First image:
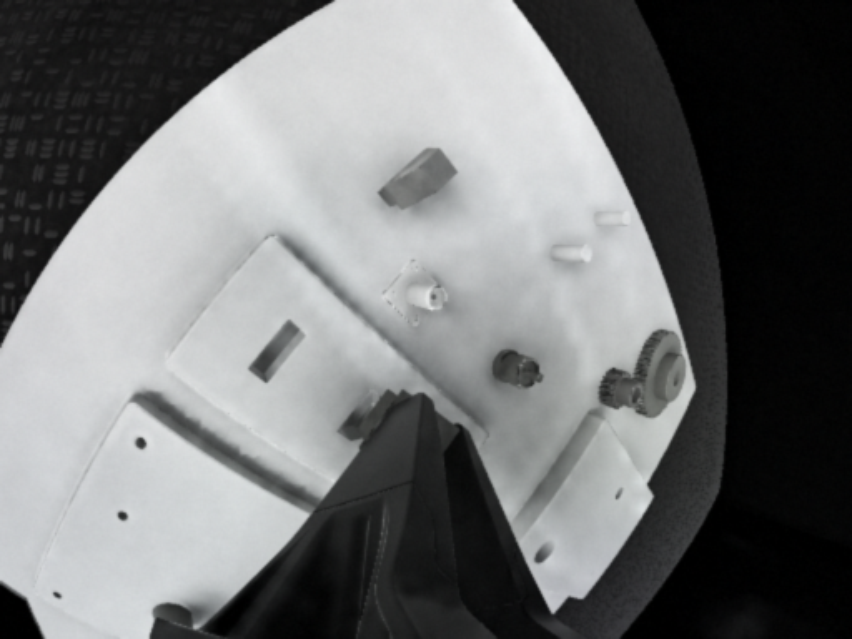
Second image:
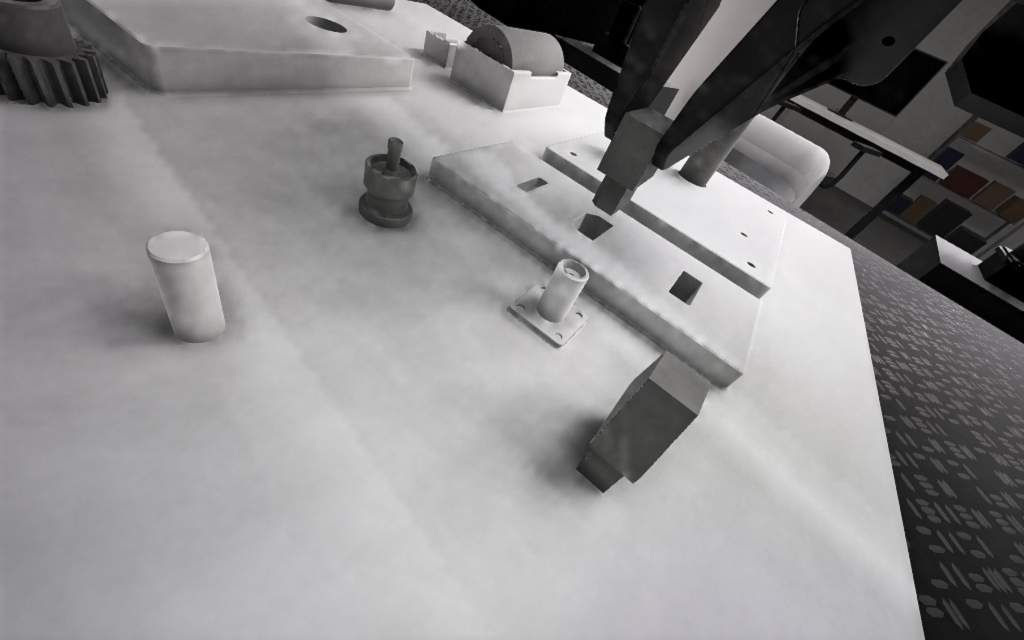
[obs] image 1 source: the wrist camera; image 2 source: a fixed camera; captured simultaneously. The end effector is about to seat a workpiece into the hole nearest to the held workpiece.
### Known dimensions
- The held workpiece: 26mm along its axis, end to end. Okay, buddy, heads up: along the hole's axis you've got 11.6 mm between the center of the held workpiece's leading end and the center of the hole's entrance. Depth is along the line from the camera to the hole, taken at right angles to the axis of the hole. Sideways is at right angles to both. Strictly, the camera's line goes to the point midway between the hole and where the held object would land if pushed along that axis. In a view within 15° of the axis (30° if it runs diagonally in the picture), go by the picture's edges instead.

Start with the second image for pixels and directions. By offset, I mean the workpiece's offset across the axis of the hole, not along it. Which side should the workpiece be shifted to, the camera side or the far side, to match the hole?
The far side, 4.9 mm.
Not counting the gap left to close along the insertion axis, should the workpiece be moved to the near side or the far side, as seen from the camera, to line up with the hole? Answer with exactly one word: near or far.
far
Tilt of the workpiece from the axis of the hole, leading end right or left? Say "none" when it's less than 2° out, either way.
none
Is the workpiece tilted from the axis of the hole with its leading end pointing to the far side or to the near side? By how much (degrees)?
0.9° to the far side
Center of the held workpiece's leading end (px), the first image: [380, 416]
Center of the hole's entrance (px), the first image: [364, 418]
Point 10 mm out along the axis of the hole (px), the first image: [375, 429]
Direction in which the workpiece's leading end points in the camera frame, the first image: [-0.50, -0.13, 0.86]
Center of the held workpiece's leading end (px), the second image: [609, 202]
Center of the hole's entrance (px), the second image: [592, 224]
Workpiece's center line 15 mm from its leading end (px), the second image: [634, 158]
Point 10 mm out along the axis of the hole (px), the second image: [605, 199]
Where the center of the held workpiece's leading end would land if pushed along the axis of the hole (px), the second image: [593, 232]
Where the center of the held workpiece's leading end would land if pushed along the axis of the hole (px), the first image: [367, 403]
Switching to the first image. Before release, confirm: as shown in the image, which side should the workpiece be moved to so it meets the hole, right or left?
Left
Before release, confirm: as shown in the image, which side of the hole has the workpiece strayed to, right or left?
Right
